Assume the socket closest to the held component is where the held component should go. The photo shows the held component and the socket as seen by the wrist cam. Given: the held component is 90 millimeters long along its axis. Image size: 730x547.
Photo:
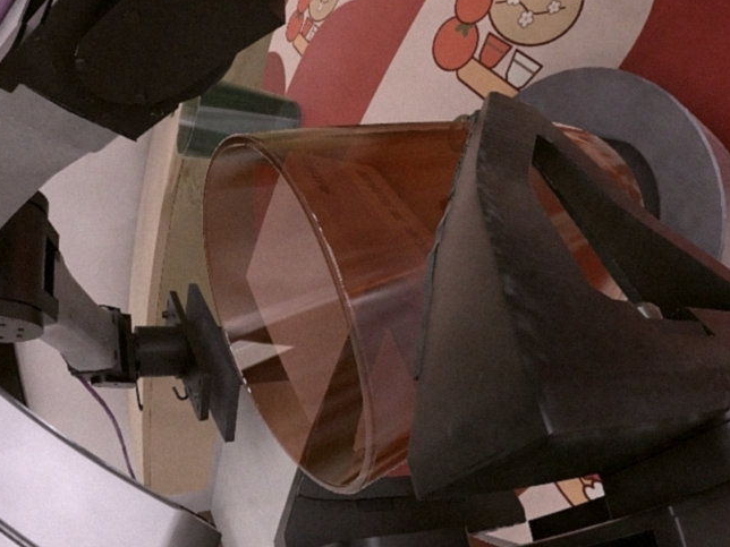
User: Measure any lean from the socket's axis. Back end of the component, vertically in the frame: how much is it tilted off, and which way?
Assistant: 16°, down
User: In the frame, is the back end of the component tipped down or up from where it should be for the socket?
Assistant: down
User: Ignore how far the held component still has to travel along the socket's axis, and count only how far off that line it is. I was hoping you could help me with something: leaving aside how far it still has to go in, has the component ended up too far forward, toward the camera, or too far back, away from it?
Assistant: forward
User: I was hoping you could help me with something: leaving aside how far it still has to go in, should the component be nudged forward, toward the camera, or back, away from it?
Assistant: back
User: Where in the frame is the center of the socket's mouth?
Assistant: [564, 222]
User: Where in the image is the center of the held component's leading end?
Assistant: [550, 226]
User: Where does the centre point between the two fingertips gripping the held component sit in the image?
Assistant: [435, 217]
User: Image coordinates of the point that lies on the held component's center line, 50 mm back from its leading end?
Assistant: [423, 269]
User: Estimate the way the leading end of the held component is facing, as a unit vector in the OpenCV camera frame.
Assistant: [0.68, -0.24, 0.70]
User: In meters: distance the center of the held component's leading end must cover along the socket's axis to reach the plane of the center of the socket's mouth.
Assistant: 0.0129 m
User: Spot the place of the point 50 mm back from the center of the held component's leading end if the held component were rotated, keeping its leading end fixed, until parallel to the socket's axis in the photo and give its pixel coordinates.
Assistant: [423, 207]
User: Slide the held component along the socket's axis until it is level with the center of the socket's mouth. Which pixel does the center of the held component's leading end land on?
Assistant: [572, 230]
